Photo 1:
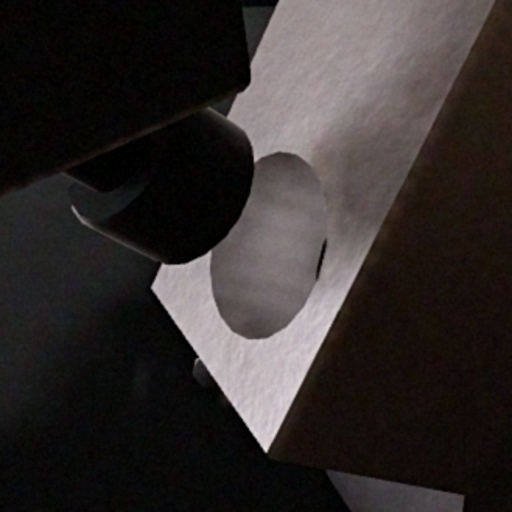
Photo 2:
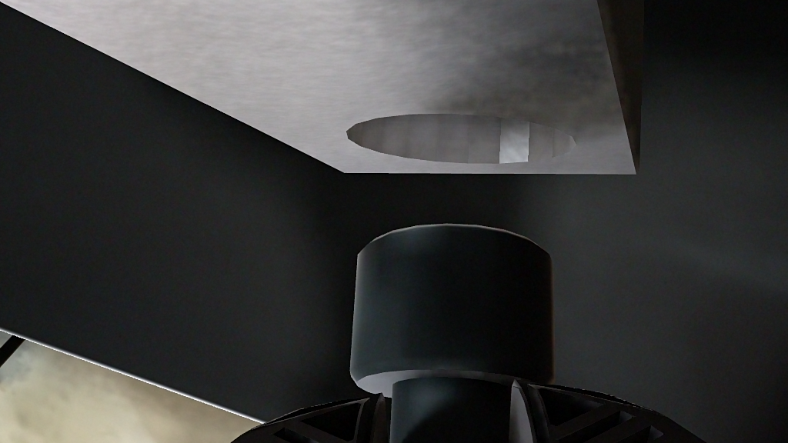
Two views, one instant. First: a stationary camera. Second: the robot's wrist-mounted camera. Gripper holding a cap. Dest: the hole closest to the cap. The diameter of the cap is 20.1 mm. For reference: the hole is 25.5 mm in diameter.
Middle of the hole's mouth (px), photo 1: (264, 243)
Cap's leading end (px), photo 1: (197, 193)
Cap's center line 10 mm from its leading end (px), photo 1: (141, 161)
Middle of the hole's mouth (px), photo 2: (459, 141)
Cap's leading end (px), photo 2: (454, 255)
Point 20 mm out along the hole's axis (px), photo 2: (450, 320)
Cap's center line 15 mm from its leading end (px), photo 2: (451, 398)
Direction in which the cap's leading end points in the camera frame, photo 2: [0.05, -0.93, 0.36]
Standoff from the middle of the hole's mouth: 13 mm
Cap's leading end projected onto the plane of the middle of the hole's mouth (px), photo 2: (461, 131)
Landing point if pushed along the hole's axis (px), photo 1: (283, 216)
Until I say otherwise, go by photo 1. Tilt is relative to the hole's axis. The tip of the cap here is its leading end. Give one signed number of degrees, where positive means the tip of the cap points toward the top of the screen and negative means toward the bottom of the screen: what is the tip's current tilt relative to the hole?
-11
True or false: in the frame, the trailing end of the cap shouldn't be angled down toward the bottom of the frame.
False
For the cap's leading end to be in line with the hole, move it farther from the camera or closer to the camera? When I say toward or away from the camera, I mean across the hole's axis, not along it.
Farther
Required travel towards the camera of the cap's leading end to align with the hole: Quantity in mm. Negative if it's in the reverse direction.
-3
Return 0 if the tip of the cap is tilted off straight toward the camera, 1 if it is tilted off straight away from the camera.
1
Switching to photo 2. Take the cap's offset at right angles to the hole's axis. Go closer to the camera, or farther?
Farther.
